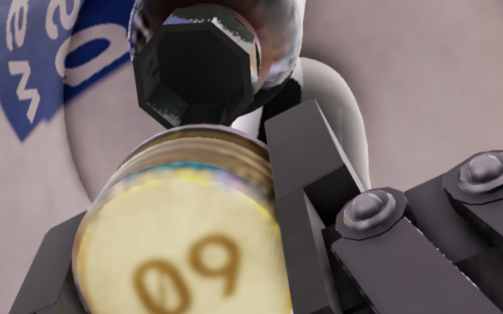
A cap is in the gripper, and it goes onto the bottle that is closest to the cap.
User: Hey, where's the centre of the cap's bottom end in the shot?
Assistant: (204, 216)
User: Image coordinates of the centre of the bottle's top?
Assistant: (192, 81)
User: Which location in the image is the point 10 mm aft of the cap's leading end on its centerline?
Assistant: (195, 248)
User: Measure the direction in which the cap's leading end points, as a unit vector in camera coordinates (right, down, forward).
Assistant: [0.09, -0.28, 0.95]
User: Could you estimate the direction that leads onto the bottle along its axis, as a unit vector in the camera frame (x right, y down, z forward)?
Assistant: [0.13, -0.39, 0.91]
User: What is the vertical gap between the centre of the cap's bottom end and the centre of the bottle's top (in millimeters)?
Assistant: 31.5 mm
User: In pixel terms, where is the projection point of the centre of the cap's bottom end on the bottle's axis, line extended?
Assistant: (156, 153)
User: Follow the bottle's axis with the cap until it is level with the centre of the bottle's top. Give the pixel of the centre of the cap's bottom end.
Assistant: (228, 130)
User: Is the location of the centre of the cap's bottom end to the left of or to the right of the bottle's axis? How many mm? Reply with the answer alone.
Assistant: Right, 9.2 mm
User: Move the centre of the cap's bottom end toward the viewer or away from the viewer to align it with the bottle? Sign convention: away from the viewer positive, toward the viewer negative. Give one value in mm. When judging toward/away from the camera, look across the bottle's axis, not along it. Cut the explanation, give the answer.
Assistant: -6.5
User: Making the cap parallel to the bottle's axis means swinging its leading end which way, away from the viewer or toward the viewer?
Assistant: Toward
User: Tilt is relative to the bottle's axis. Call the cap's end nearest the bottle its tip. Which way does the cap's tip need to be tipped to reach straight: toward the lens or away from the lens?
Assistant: Toward the lens, by 7°.
